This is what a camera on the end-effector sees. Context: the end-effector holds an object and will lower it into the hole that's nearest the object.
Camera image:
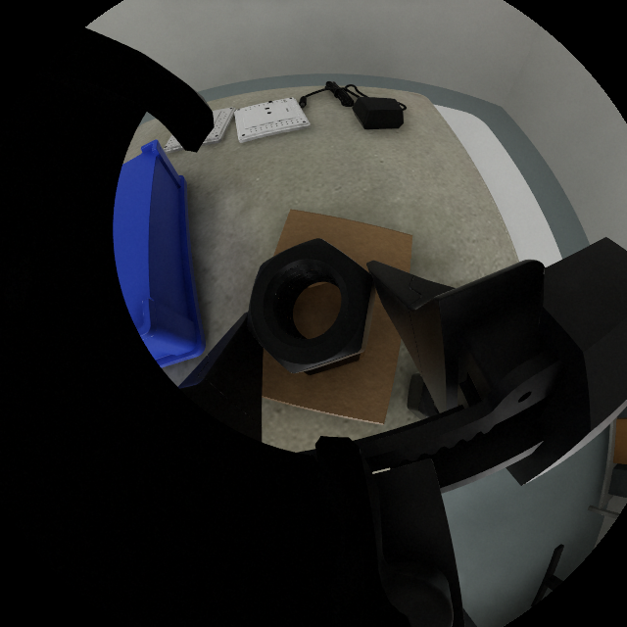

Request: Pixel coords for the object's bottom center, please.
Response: (321, 312)
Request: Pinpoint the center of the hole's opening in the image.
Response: (321, 320)
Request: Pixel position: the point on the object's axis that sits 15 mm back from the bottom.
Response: (313, 307)
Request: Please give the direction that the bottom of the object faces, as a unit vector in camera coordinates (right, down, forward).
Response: [0.29, 0.15, 0.95]
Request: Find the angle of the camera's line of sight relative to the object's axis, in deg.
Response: 17
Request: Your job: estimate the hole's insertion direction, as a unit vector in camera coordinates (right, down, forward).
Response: [0.02, 0.27, 0.96]
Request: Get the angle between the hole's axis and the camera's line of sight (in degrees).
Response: 14
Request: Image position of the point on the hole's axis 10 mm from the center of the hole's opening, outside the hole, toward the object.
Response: (321, 316)
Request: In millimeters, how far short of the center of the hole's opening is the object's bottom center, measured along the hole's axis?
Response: Can't tell exactly from nearly end-on: probably 0 to 15 mm. A side view would help.
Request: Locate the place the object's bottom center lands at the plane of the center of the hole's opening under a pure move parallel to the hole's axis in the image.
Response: (321, 318)
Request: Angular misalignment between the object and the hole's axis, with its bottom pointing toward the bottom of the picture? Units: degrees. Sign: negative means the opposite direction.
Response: -6
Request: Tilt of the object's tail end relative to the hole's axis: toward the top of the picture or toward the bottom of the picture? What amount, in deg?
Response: 6° down
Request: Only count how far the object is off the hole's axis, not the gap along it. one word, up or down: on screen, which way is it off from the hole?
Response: up
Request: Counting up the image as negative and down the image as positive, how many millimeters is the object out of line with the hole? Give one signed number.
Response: -1.1 mm
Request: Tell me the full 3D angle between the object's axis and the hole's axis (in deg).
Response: 17
